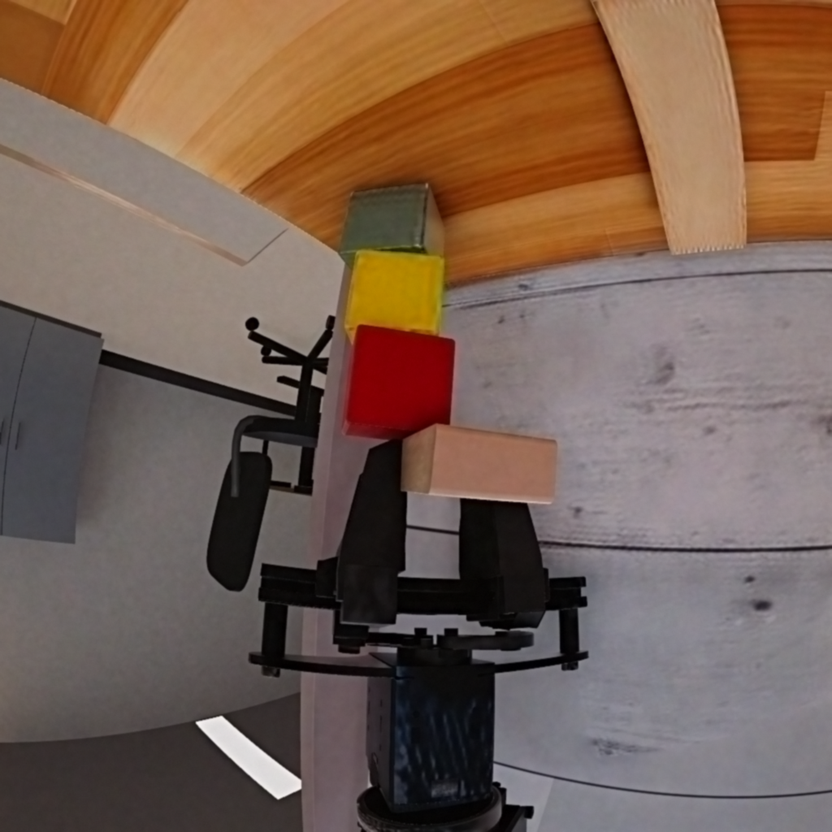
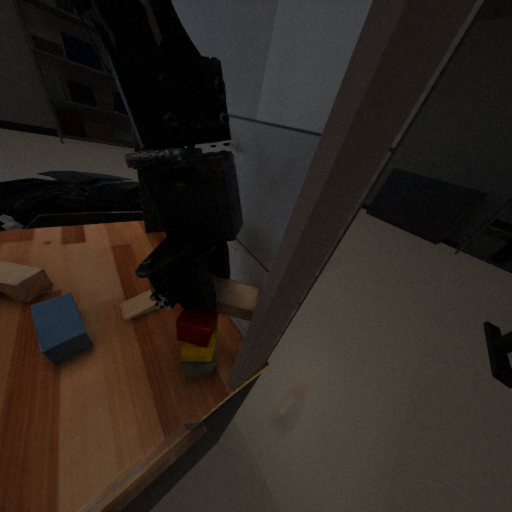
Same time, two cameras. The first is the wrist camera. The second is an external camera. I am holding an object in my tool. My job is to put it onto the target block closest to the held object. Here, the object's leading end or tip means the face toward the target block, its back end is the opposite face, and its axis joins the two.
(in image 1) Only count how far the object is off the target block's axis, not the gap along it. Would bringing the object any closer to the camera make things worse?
No

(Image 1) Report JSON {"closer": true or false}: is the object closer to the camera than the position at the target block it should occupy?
{"closer": false}

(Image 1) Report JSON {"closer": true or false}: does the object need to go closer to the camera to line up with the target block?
{"closer": true}

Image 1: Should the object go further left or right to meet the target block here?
left

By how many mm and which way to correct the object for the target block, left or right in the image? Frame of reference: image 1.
15.9 mm left

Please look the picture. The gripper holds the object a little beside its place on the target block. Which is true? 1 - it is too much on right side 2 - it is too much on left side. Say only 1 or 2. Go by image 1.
1
